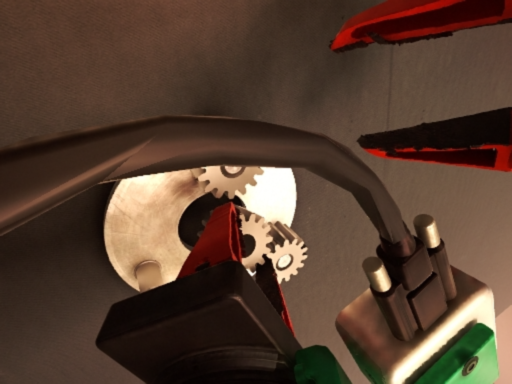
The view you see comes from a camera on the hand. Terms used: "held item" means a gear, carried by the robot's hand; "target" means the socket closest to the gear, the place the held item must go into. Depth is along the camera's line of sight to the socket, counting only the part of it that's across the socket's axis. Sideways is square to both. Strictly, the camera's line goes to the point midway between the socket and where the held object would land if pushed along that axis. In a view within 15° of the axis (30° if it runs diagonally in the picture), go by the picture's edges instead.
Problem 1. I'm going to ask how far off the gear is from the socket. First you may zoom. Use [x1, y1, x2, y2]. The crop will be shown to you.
[140, 150, 270, 280]
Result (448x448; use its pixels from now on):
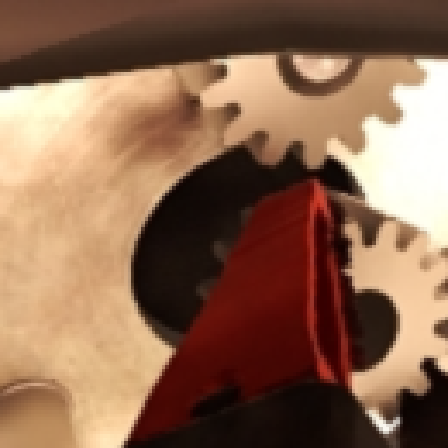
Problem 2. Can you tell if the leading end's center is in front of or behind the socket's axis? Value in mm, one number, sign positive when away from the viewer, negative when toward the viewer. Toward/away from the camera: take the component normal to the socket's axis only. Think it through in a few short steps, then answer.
Leading end at (296, 287), socket at (257, 255)
Gap along the axis ≈ 9.5 mm
Pushed straight in, it lands at (279, 262)
Its miss has a component of 19.2 px away from the viewer
Scale that way ≈ 3.81 px/mm
Offset = 19.2 / 3.81 = 5.0 mm
Answer: +5.0
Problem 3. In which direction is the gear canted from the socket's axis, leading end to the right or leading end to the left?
Left
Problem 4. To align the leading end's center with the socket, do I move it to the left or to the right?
Left
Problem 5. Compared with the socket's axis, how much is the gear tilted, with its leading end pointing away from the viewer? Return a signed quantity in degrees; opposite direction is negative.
+9
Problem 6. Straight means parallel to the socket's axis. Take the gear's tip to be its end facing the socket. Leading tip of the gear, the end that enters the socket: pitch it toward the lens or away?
Toward the lens
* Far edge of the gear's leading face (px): (347, 357)
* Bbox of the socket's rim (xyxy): [133, 142, 368, 358]
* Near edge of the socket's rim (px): (196, 167)
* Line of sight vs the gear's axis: 33°
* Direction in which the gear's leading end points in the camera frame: [-0.54, -0.19, 0.82]
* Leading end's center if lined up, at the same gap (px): (273, 279)
